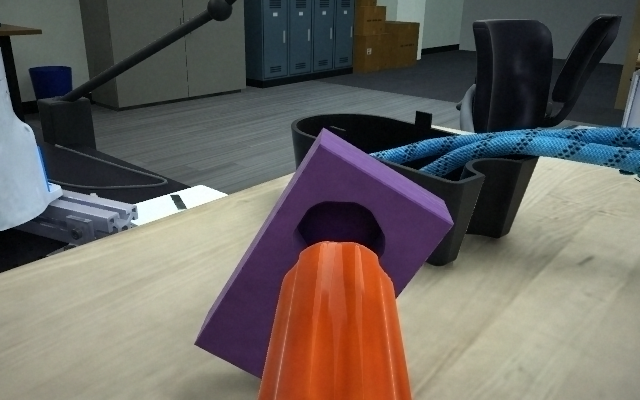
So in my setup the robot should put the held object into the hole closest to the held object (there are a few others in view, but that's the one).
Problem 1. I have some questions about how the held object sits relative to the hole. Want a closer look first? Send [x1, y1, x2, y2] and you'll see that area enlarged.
[110, 30, 480, 400]
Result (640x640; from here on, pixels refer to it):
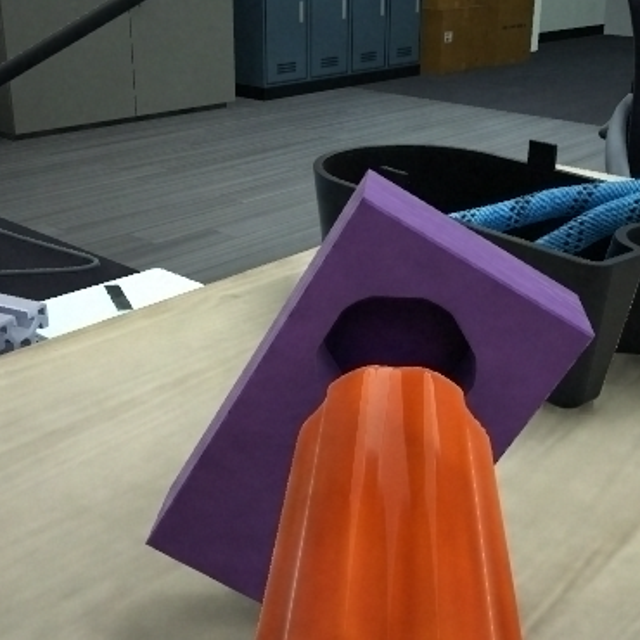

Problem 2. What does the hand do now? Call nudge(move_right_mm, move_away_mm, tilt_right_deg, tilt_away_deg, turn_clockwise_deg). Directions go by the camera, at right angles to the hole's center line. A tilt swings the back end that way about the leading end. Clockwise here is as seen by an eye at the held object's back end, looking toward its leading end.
nudge(-0.2, 8.6, -1, 0, 0)

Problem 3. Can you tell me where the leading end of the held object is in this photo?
[393, 435]

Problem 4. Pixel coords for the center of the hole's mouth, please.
[395, 367]

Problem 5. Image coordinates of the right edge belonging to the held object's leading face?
[476, 439]

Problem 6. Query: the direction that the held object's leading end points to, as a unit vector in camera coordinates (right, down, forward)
[0.04, -0.36, 0.93]

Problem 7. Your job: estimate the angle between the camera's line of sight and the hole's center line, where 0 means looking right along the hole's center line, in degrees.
26 deg

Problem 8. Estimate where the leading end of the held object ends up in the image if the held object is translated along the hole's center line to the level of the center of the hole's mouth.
[398, 328]
